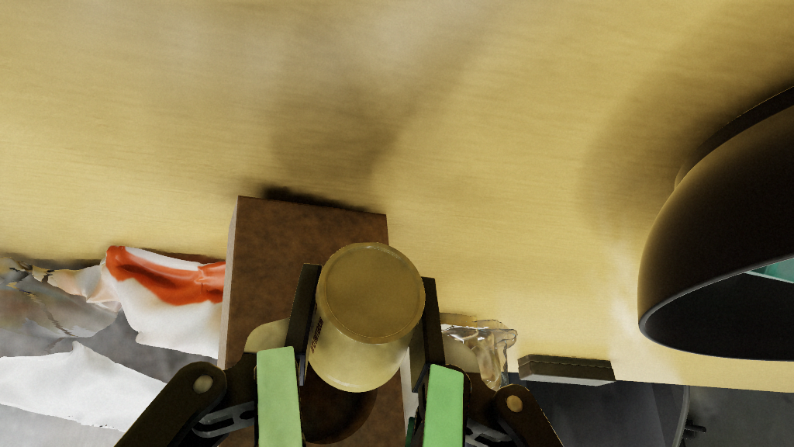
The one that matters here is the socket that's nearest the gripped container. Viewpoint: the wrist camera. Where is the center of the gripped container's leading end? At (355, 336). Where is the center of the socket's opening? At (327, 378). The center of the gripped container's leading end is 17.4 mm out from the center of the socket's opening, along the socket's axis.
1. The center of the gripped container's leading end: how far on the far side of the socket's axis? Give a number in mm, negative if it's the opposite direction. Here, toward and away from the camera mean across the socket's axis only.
12
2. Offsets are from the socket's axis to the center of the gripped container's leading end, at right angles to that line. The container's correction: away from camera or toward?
Toward the camera.
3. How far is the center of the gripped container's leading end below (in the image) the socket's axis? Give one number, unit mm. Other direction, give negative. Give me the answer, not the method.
-13
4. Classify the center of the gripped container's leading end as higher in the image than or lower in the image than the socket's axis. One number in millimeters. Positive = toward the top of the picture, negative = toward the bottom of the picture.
13
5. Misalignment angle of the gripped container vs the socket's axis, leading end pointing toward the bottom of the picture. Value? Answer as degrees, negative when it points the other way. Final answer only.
13
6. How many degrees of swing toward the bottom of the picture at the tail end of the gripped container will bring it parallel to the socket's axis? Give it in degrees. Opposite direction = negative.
13
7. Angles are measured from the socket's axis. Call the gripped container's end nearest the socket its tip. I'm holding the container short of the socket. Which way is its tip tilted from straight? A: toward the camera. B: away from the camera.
B
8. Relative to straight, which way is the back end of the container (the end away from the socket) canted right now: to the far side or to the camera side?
Camera side
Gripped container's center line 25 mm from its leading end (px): (363, 315)
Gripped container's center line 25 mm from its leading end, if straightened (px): (379, 325)
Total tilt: 17°
